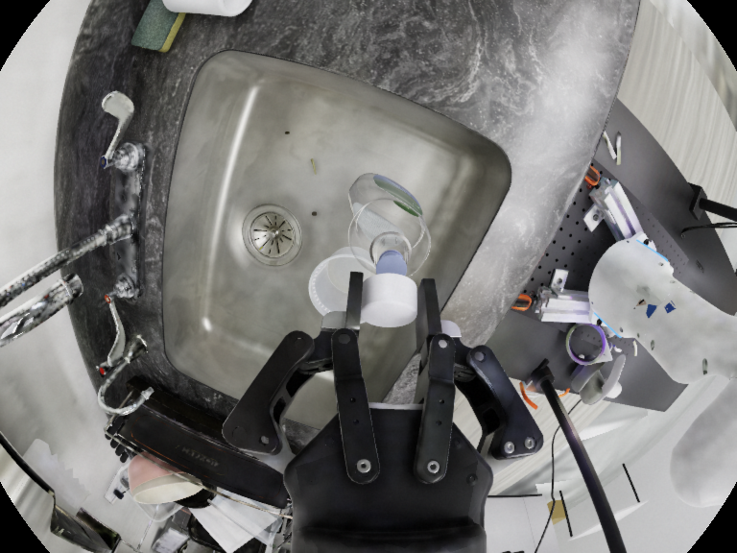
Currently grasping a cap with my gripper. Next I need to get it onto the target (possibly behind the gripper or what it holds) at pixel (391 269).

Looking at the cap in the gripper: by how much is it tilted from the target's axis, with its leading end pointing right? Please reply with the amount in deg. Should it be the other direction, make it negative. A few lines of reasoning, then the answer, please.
Leading end at (388, 288)
10 mm back along its center line: (388, 304)
If it were straight, that would be at (389, 297)
The difference has a component of 0.8 px left
At about 1.82 px/mm, that's 0.8 / 1.82 = 0.4 mm
Its tail end leans asin(0.4 / 10) = 2° that way, so its leading end points right
So: 2

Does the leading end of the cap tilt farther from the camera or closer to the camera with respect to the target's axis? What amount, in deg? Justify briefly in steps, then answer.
Leading end at (388, 288)
10 mm back along its center line: (388, 304)
If it were straight, that would be at (389, 297)
The difference has a component of 8.1 px farther from the camera
At about 1.58 px/mm, that's 8.1 / 1.58 = 5.1 mm
Its tail end leans asin(5.1 / 10) = 31° that way, so its leading end points closer to the camera
So: 31° closer

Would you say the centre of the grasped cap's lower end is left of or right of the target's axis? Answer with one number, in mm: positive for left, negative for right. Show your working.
Leading end at (388, 288), target at (391, 269)
Gap along the axis ≈ 27.3 mm
Pushed straight on, it lands at (388, 269)
Its miss has a component of 3.0 px left
Scale that way ≈ 1.52 px/mm
Offset = 3.0 / 1.52 = 2.0 mm
So: 2.0
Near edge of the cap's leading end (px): (387, 272)
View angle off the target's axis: 24°
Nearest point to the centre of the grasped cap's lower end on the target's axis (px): (392, 289)
